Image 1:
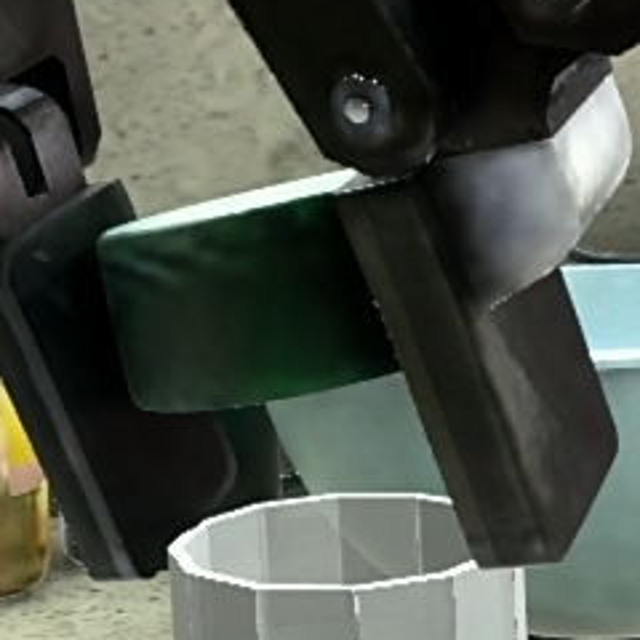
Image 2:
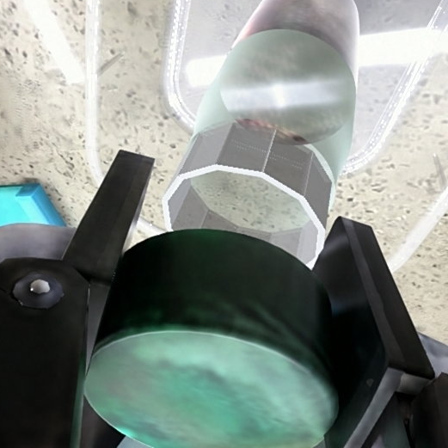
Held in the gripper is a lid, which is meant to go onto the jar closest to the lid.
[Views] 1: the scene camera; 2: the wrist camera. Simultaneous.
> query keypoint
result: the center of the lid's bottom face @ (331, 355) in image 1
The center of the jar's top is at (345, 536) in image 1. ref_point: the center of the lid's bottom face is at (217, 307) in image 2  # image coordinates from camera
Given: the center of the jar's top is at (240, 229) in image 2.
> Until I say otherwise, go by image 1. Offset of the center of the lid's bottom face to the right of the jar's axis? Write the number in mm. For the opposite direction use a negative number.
-0.3
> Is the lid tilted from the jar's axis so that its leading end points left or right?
right
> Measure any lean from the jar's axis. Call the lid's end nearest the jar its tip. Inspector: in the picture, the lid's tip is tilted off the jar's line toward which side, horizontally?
Right
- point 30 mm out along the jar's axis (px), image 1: (328, 245)
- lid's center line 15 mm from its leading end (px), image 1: (297, 211)
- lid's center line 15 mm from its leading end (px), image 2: (206, 390)
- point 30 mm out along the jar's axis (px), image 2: (196, 366)
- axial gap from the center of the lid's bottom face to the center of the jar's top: 18.8 mm
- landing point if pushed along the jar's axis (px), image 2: (241, 229)
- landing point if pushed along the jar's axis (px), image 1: (342, 536)
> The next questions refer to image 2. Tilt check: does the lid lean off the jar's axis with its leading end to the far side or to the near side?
far side
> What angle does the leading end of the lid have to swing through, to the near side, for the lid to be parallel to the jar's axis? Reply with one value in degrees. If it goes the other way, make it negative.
+5
